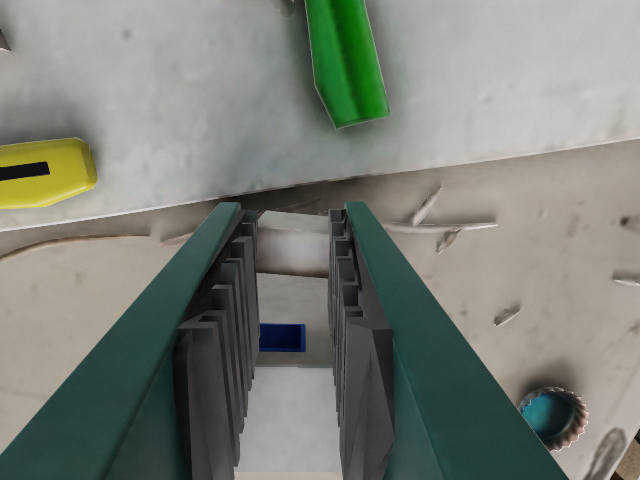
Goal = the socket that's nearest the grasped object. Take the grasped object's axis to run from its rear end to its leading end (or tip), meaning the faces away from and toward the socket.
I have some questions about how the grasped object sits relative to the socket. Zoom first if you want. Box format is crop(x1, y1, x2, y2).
crop(160, 120, 430, 390)
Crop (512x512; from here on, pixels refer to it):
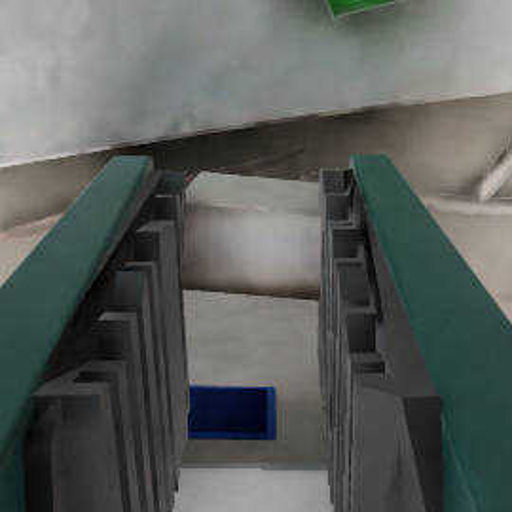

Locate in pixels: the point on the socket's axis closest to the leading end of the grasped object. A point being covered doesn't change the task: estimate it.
(184, 272)

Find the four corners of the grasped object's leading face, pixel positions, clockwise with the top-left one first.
(193, 251), (342, 263), (335, 303), (167, 289)

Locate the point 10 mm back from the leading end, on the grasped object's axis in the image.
(260, 192)

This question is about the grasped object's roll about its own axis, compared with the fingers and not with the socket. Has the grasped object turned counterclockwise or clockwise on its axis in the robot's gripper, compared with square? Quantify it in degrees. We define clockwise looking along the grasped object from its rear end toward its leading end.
clockwise, 10 deg

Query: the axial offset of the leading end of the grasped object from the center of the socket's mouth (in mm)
17.0 mm

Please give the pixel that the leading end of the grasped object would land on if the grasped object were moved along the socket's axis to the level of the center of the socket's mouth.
(256, 413)

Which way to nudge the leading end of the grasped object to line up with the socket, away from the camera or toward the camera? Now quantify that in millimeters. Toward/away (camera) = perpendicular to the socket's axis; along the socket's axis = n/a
away, 1.1 mm

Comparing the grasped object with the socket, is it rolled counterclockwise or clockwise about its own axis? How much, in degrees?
clockwise, 9 deg

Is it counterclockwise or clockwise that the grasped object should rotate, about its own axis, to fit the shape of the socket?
counterclockwise

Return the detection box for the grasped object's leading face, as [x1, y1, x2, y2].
[167, 251, 342, 303]

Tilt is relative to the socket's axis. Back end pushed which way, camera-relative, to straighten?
Away from the camera.

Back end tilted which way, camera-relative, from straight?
Toward the camera.

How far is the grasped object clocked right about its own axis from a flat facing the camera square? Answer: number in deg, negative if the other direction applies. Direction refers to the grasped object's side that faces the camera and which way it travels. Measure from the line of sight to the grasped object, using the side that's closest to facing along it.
-10

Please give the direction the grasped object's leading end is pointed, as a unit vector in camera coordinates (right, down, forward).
[-0.03, 0.93, 0.36]

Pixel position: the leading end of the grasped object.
(259, 275)

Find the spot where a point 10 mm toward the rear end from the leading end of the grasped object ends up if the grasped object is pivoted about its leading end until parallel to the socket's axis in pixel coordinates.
(261, 189)

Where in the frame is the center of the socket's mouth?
(184, 410)

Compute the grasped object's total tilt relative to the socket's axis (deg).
8 deg
